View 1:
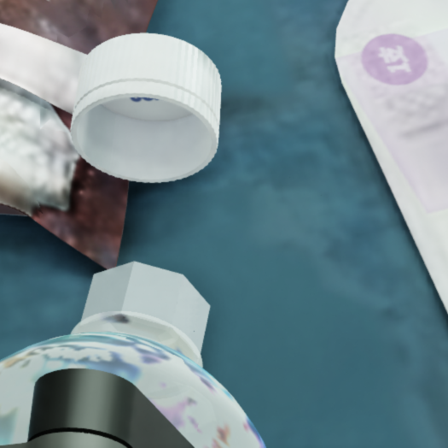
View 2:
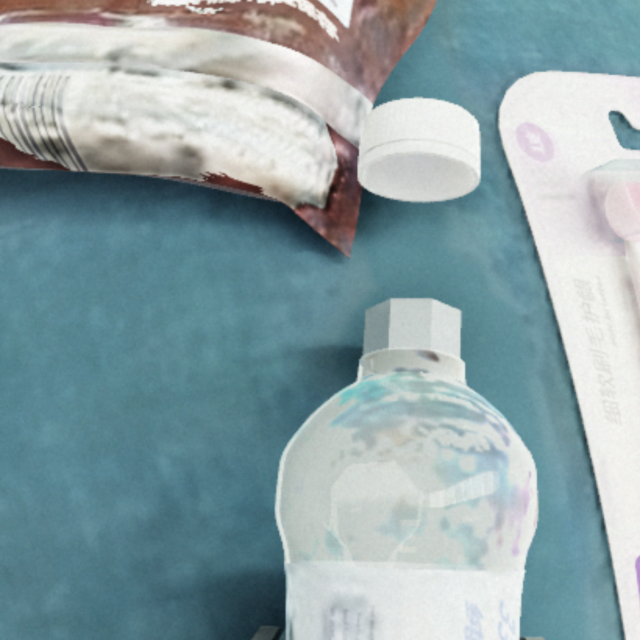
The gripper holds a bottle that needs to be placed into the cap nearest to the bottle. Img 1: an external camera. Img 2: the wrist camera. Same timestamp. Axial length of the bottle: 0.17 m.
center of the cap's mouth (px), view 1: [143, 139]
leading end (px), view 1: [147, 305]
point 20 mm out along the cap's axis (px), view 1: [134, 219]
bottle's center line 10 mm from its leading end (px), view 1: [137, 344]
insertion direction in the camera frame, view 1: [0.12, -0.78, 0.61]
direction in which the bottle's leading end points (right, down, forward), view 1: [0.22, -0.68, 0.70]
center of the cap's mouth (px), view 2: [418, 179]
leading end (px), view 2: [414, 317]
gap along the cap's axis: 35.6 mm
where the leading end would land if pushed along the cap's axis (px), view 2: [418, 190]
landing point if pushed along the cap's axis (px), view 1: [162, 158]
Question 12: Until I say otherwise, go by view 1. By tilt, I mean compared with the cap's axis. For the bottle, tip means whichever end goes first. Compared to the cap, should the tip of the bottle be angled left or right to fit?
Left.
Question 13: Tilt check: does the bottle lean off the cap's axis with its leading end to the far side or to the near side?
far side
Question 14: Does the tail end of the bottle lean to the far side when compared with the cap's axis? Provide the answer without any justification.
no
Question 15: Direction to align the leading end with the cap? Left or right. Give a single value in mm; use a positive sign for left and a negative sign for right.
4.2
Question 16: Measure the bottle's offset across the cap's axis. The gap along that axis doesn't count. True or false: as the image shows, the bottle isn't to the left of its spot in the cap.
True
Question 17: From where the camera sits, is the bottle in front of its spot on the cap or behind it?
behind
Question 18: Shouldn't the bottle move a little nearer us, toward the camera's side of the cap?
Yes
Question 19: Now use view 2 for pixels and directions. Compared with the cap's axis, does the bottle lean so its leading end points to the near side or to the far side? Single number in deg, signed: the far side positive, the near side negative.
10
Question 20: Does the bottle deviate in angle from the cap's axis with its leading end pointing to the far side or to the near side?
far side
